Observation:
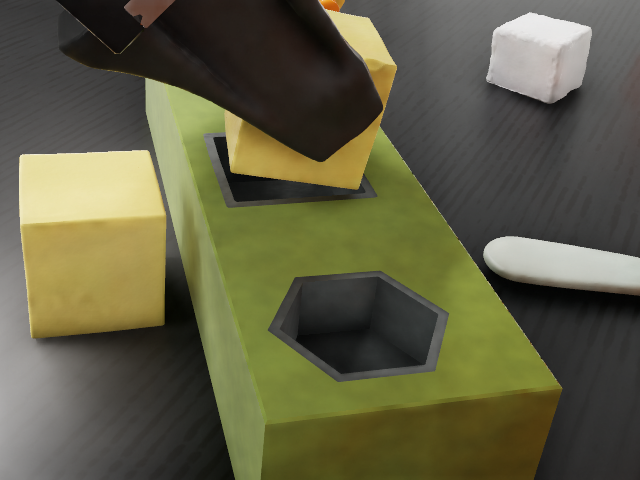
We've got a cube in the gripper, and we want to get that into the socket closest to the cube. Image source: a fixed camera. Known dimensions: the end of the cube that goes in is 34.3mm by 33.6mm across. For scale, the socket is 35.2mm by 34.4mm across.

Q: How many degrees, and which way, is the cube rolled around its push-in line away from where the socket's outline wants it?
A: 7° clockwise.

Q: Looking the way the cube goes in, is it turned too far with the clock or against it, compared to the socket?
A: With it

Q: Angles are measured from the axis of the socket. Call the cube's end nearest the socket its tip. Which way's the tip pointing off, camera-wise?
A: Toward the camera.

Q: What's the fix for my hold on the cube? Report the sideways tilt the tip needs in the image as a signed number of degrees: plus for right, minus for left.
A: 8°
